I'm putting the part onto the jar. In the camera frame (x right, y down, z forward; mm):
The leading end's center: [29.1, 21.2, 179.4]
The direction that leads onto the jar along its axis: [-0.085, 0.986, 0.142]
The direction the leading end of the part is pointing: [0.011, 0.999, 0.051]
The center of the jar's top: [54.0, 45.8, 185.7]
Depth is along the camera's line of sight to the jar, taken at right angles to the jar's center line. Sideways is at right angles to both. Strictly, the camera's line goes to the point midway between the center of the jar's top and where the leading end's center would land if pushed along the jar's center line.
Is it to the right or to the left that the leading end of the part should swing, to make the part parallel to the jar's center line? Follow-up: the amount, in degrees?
7 degrees left
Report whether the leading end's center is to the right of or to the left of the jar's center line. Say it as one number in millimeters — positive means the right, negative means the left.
-25.3
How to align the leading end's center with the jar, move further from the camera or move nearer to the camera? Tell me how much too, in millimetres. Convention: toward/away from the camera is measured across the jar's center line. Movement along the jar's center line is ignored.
9.5 mm further
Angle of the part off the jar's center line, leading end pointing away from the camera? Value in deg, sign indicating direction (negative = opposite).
-4
